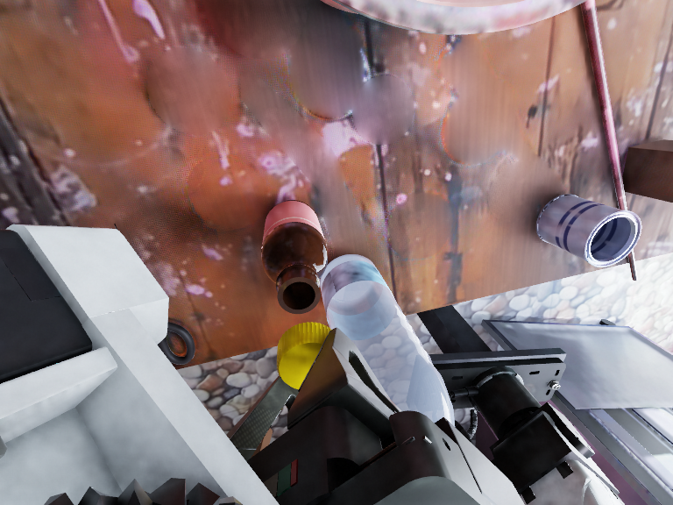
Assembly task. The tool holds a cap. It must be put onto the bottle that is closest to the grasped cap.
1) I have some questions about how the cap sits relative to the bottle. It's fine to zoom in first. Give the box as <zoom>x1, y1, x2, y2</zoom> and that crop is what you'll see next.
<zoom>240, 250, 400, 410</zoom>
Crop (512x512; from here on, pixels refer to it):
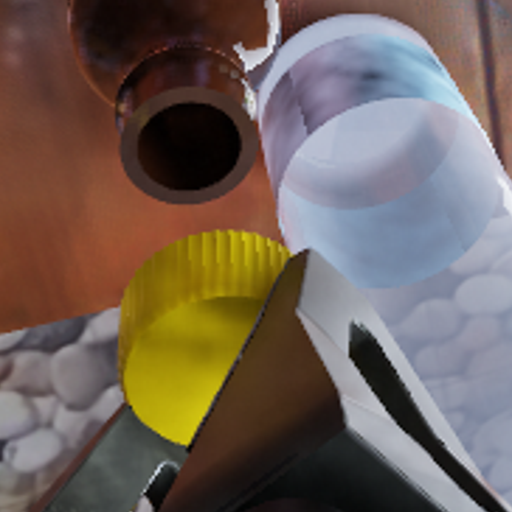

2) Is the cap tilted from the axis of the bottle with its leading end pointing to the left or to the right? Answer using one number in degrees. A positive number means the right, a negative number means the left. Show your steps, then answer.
Leading end at (220, 311)
10 mm back along its center line: (223, 355)
If it were straight, that would be at (225, 355)
The difference has a component of 1.9 px to the left
At about 6.76 px/mm, that's 1.9 / 6.76 = 0.3 mm
Its back end leans asin(0.3 / 10) = 2° that way, so its leading end points to the right
So: 2

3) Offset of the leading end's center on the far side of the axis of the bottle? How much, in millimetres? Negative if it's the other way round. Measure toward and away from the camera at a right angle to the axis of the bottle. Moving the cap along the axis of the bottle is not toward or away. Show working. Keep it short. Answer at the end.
Leading end at (220, 311), bottle at (189, 147)
Gap along the axis ≈ 33.5 mm
Pushed straight on, it lands at (206, 192)
Its miss has a component of 46.6 px further from the camera
Scale that way ≈ 4.57 px/mm
Offset = 46.6 / 4.57 = 10.2 mm
So: 10.2

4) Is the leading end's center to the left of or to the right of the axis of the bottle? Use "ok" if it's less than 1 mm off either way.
right

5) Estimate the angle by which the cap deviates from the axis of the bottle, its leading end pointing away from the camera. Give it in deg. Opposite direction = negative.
0

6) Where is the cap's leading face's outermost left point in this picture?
(120, 323)

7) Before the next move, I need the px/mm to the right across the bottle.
5.5

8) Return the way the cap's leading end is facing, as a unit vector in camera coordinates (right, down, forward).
[-0.13, -0.40, 0.91]

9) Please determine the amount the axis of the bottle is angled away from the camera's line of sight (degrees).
31°

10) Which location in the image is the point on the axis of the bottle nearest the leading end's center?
(200, 261)
